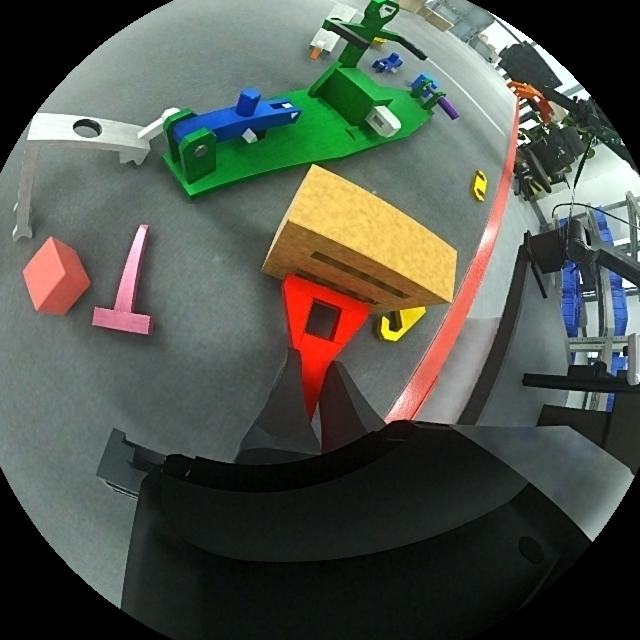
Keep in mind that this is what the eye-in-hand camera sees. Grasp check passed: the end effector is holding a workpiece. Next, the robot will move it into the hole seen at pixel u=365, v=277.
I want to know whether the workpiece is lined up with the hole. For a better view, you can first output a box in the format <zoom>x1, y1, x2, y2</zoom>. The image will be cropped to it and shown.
<zoom>230, 210, 510, 490</zoom>
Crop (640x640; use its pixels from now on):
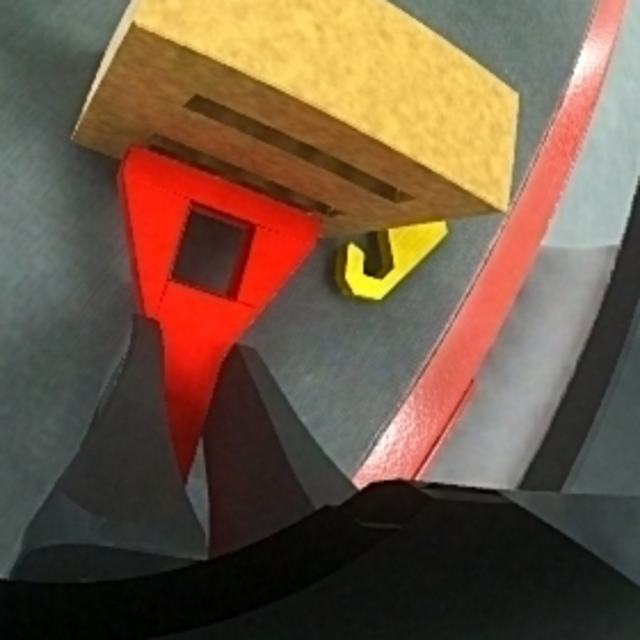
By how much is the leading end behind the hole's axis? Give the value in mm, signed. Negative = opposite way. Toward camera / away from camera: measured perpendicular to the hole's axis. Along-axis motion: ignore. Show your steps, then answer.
Leading end at (227, 184), hole at (309, 153)
Gap along the axis ≈ 3.4 mm
Pushed straight in, it lands at (231, 173)
Its miss has a component of 40.0 px away from the viewer
Scale that way ≈ 1.31 px/mm
Offset = 40.0 / 1.31 = 30.5 mm
So: 30.5
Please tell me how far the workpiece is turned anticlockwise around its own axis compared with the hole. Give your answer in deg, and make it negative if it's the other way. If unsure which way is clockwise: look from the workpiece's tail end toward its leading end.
1
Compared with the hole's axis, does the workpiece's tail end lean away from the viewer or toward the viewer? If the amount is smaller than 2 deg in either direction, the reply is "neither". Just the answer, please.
neither
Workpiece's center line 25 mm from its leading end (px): (203, 269)
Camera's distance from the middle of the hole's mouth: 12.9 cm
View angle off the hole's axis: 68 deg
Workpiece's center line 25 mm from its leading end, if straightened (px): (202, 269)
